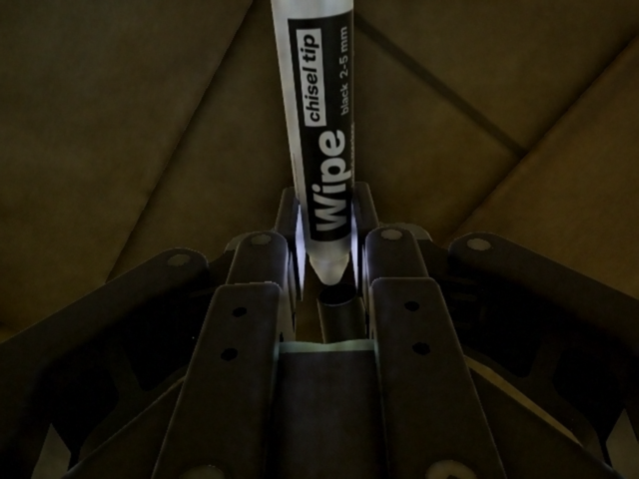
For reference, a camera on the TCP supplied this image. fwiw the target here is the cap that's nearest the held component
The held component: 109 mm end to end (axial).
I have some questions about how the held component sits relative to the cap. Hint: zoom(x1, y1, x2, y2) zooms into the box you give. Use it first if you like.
zoom(230, 180, 420, 370)
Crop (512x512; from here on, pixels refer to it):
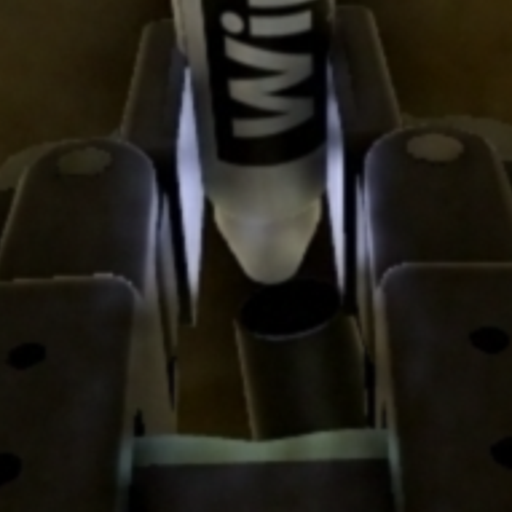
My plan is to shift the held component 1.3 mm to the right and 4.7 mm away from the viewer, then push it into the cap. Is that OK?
Not yet. That move goes the wrong way. Tilt the held component's back end 6 degrees to the left and 19 degrees away from the viewer, pivoting on its leading end. Shift the held component 1.3 mm to the right and 4.7 mm toward the viewer. Then push it straight in.
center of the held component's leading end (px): [270, 262]
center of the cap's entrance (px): [290, 306]
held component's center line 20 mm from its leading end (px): [264, 157]
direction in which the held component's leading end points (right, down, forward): [0.06, 0.75, 0.65]
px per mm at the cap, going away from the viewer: 3.7
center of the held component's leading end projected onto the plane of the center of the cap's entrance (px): [277, 292]
